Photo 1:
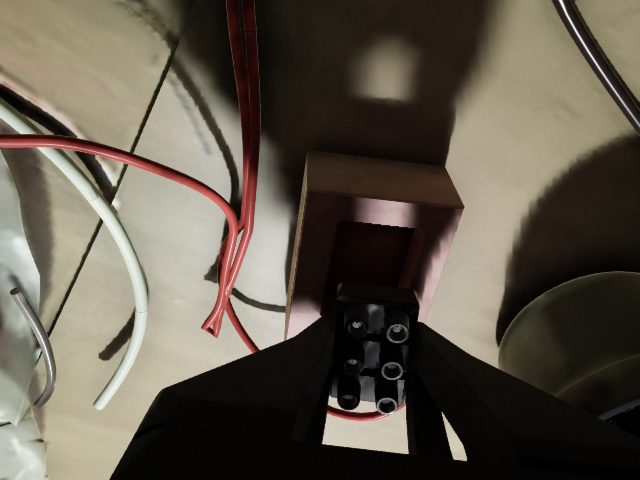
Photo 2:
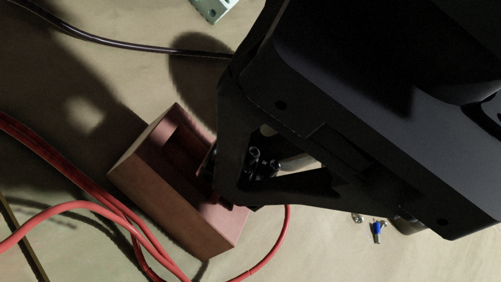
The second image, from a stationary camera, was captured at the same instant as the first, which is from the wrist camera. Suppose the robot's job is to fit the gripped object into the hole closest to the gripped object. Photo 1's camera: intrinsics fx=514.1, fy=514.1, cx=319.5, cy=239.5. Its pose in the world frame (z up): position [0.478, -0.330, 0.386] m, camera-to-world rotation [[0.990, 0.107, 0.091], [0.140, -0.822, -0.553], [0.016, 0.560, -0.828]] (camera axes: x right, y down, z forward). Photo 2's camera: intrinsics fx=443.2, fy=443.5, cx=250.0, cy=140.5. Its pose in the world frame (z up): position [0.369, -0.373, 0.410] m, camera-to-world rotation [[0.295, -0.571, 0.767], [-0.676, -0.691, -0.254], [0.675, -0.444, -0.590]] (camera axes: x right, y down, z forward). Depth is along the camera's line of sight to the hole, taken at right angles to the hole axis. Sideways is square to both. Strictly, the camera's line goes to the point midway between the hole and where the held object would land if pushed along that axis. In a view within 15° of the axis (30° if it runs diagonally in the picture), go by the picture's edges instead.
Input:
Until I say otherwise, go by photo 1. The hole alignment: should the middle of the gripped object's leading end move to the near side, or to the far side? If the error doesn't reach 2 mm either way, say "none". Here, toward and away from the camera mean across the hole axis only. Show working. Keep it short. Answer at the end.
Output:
Photo 1: leading end at [371, 334], hole at [369, 276]
Photo 2: leading end at [233, 177], hole at [197, 163]
Let g be the gap along the axis, d the offset away from photo 1's camera, and s the offset to the right in photo 1
s ≈ -1.9 mm
In photo 1 it looks 16.0 mm out along the axis: 0.62 g + 0.78 d + 0.01 s = 16.0
In photo 2 it looks 14.2 mm across the axis (down is positive): 0.83 d - 0.56 s = 14.2
Solving: g = 5.9 mm, d = 15.8 mm
=> near side
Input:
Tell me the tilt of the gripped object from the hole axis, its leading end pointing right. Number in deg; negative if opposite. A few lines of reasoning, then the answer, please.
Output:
Leading end at [371, 334]
10 mm back along its center line: [371, 354]
If it were straight, that would be at [375, 361]
The difference has a component of 2.2 px left
At about 3.84 px/mm, that's 2.2 / 3.84 = 0.6 mm
Its back end leans asin(0.6 / 10) = 3° that way, so its leading end points right
=> 3
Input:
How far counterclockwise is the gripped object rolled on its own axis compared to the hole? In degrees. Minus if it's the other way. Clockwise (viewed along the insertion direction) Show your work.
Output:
Across its leading end, its midline runs from [333, 330] to [409, 338]
Matched to the hole, that would run from [334, 327] to [408, 340]
So it's rolled about 4° counterclockwise
=> 4
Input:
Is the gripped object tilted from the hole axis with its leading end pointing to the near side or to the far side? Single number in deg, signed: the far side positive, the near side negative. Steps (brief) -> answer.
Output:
If it were straight, the gripped object would be seen about 45° from end-on
It's seen about 31° from end-on
Its back end leans 45 - 31 = 14° to the near side, so its leading end points to the far side
=> 14
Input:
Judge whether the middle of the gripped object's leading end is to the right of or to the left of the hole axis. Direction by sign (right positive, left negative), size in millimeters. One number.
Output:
-1.9
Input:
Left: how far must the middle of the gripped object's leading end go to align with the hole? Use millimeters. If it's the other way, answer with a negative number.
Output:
-1.9
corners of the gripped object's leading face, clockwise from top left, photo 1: [338, 279], [417, 287], [402, 385], [329, 377]
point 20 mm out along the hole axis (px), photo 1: [378, 328]
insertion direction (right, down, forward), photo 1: [-0.02, -0.56, 0.83]
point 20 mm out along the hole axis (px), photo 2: [227, 142]
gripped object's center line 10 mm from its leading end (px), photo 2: [243, 167]
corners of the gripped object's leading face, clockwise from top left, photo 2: [212, 142], [269, 178], [255, 214], [193, 176]
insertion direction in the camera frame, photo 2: [-0.68, 0.44, 0.59]
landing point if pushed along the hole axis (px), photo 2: [224, 182]
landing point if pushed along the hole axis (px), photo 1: [369, 319]
